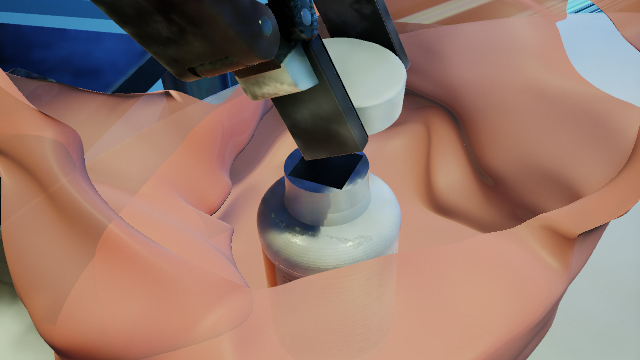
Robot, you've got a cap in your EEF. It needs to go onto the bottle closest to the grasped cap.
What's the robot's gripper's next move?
Swing the cap's back end 4 deg to the left and 4 deg further from the camera, pivoting on its lower end. Shift the cap 6.5 mm to the left. Then push it straight on.
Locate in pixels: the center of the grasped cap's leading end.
(343, 99)
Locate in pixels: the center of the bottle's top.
(326, 165)
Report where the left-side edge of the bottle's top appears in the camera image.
(283, 166)
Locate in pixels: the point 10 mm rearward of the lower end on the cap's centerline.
(344, 74)
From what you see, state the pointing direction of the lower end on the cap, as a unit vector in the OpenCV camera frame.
[-0.03, 0.72, 0.69]
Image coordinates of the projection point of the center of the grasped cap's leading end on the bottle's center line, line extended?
(323, 99)
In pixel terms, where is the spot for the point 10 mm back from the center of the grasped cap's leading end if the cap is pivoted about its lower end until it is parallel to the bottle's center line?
(342, 73)
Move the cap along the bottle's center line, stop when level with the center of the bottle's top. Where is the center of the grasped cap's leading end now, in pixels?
(344, 165)
